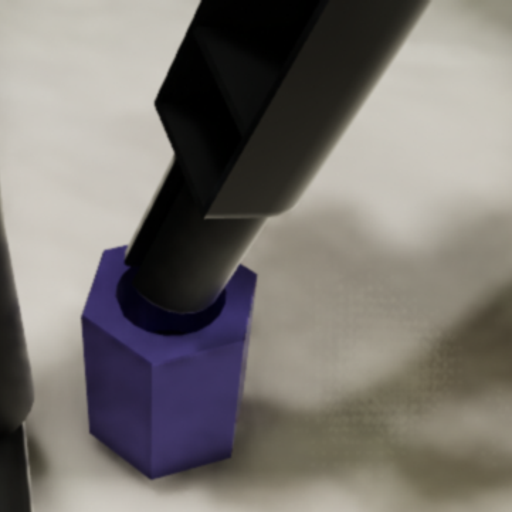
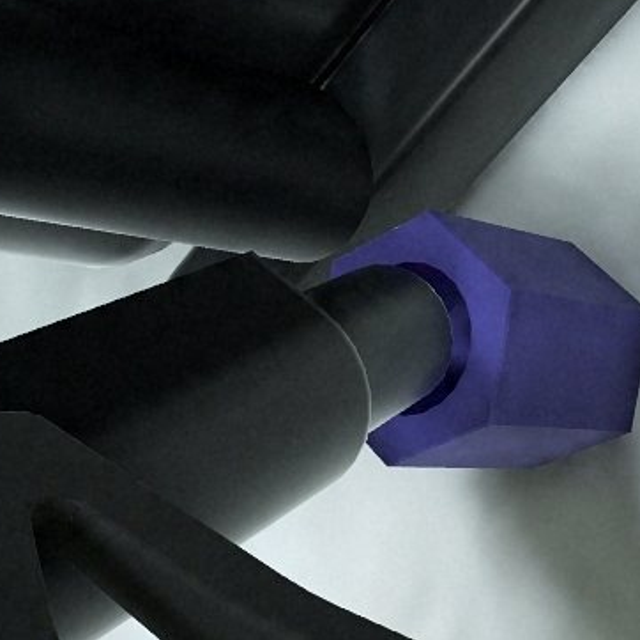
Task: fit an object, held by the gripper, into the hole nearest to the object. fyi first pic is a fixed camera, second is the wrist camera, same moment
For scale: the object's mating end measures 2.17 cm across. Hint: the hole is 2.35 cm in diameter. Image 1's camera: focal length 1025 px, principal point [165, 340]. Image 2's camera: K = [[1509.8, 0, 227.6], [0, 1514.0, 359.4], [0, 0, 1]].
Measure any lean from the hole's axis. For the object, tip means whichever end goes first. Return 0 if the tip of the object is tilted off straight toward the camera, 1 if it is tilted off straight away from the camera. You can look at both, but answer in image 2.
1

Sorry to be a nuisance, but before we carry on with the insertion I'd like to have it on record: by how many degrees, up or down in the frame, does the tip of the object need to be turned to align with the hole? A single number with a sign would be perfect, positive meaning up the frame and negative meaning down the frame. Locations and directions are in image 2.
-17°
